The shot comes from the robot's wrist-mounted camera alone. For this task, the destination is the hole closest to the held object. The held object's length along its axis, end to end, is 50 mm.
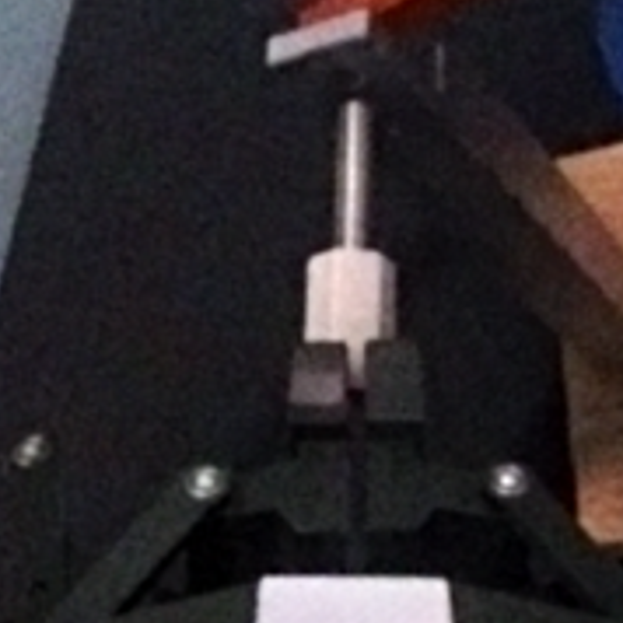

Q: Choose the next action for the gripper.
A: Tilt the held object's rear end 8 degrees toward the viewer, pivoting on its leading end. Shift the held object 2.4 mm to the left and 4.1 mm toward the viewer. Then guide it straight in.
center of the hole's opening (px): (343, 78)
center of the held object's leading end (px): (356, 105)
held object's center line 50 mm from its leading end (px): (348, 399)
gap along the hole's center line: 2.8 mm
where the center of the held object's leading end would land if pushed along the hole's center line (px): (357, 92)
